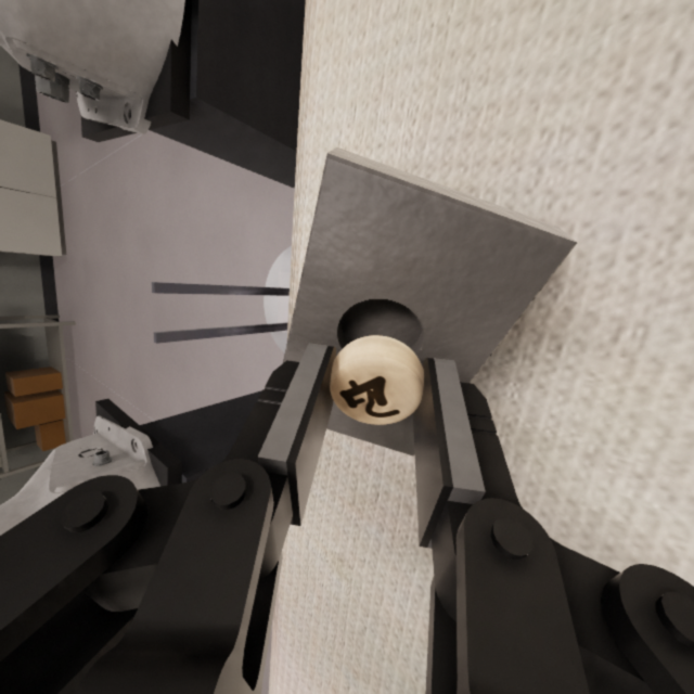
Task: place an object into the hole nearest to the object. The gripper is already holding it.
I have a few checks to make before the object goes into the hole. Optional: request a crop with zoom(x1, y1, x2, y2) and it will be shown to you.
zoom(300, 280, 450, 430)
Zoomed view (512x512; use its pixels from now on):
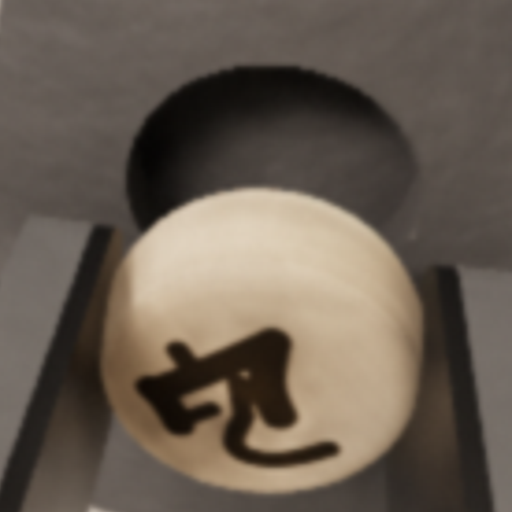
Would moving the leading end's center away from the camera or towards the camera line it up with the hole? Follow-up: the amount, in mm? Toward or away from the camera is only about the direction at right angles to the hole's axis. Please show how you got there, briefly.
Leading end at [264, 300], hole at [270, 194]
Gap along the axis ≈ 11.5 mm
Pushed straight in, it lands at [274, 218]
Its miss has a component of 23.1 px away from the camera
Scale that way ≈ 8.94 px/mm
Offset = 23.1 / 8.94 = 2.6 mm
Answer: towards, 2.6 mm
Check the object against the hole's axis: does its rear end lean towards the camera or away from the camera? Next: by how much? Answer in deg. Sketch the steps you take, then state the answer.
If it were straight, the object would be seen about 41° from end-on
It's seen about 40° from end-on
Its rear end leans 41 - 40 = 1° towards the camera, so its leading end points away from the camera
Answer: towards, 1°
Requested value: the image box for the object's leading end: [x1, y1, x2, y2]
[122, 180, 411, 402]
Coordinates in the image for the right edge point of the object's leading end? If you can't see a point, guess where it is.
[409, 317]
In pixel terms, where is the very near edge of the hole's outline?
[286, 65]
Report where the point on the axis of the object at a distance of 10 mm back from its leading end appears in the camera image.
[256, 384]
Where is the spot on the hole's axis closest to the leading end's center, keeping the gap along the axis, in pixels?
[259, 275]
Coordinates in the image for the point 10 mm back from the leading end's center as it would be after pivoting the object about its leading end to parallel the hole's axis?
[253, 385]
